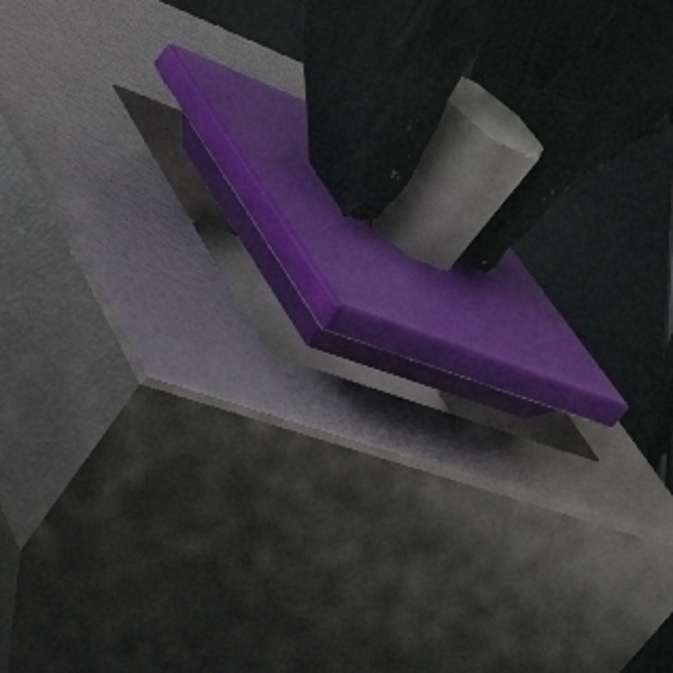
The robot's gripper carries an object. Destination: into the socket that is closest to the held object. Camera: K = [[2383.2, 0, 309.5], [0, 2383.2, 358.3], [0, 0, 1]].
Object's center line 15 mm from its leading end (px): (424, 193)
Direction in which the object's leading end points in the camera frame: [-0.58, 0.73, 0.36]
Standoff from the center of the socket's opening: 2 mm
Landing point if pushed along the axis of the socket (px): (343, 296)
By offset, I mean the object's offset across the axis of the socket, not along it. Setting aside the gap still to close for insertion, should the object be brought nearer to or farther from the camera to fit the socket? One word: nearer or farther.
farther
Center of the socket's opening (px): (354, 271)
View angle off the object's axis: 71°
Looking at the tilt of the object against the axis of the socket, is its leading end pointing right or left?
Left
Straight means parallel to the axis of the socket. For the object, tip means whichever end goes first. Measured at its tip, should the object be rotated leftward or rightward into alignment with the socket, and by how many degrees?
Rightward, 2°
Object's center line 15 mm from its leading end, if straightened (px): (421, 191)
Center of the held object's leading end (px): (352, 284)
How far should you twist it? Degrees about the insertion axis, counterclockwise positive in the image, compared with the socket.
-3
